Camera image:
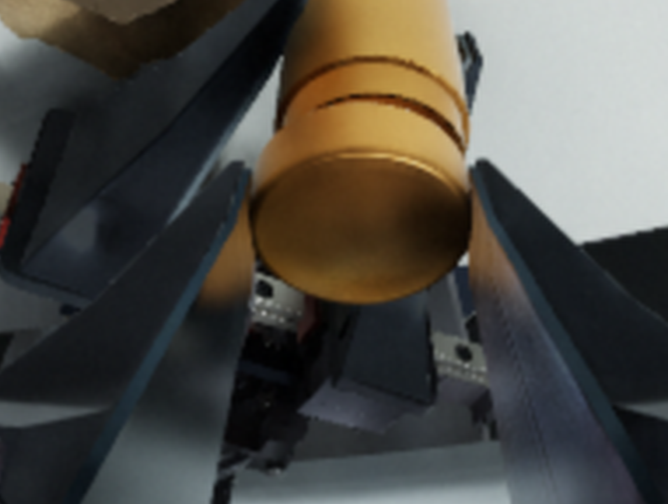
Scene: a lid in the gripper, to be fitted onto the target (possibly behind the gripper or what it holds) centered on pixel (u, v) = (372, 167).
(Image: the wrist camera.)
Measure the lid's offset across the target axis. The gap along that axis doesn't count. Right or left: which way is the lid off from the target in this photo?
It's off to the left.
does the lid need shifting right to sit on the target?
yes
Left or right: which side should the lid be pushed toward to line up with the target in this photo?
right
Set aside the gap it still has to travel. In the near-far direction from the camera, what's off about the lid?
It's too near the camera.
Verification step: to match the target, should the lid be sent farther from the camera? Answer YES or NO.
YES
